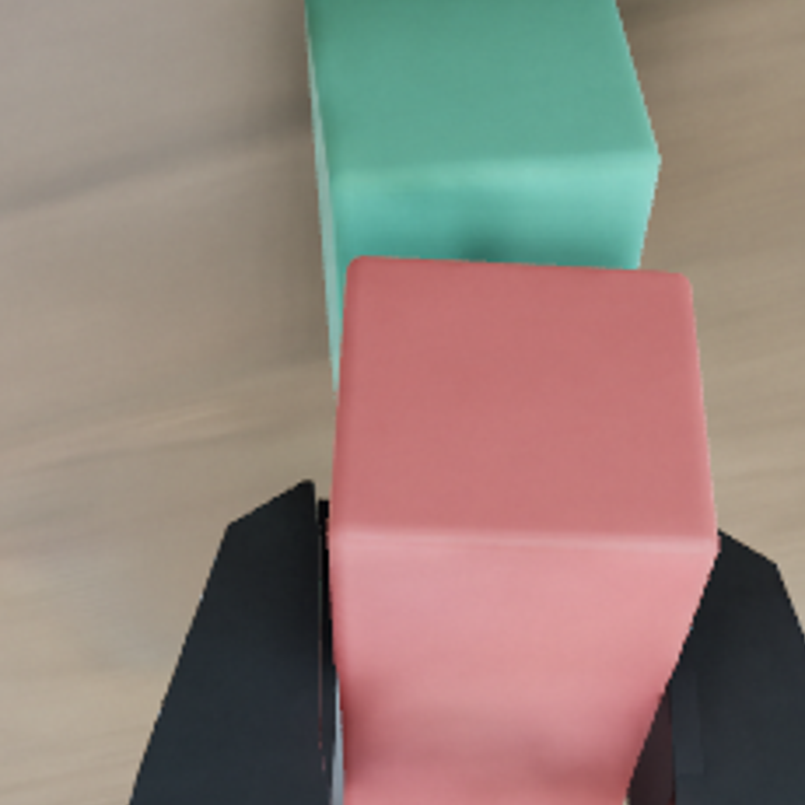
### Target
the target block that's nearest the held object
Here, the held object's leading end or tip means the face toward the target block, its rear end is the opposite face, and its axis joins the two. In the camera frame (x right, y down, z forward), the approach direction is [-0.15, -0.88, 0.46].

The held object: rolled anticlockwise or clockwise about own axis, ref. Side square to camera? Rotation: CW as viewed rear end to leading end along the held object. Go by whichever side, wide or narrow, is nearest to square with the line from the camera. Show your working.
Across its leading end, its midline runs from x=351, y=471 to x=635, y=482
Square to the camera, that would run from x=352, y=477 to x=637, y=476
So it's rolled about 4° clockwise
=> Clockwise
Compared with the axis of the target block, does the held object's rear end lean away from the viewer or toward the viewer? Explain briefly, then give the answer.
If it were straight, the held object would be seen about 57° from end-on
It's seen about 53° from end-on
Its rear end leans 57 - 53 = 4° toward the viewer, so its leading end points away from the viewer
=> Toward
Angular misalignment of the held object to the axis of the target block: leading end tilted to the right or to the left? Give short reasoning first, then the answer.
Leading end at x=494, y=477
20 mm back along its center line: x=495, y=643
If it were straight, that would be at x=526, y=648
The difference has a component of 29.1 px to the left
At about 10.39 px/mm, that's 29.1 / 10.39 = 2.8 mm
Its rear end leans asin(2.8 / 20) = 8° that way, so its leading end points to the right
=> Right
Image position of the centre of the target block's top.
x=484, y=387
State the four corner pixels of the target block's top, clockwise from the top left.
x=328, y=183, x=668, y=158, x=590, y=525, x=354, y=549
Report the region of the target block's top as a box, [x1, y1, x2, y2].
[328, 158, 668, 549]
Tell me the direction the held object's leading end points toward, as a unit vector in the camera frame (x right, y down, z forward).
[-0.01, -0.86, 0.52]
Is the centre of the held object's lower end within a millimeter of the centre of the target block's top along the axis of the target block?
No
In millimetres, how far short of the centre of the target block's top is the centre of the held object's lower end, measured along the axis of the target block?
11.9 mm
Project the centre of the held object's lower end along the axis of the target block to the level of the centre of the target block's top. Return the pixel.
x=477, y=384
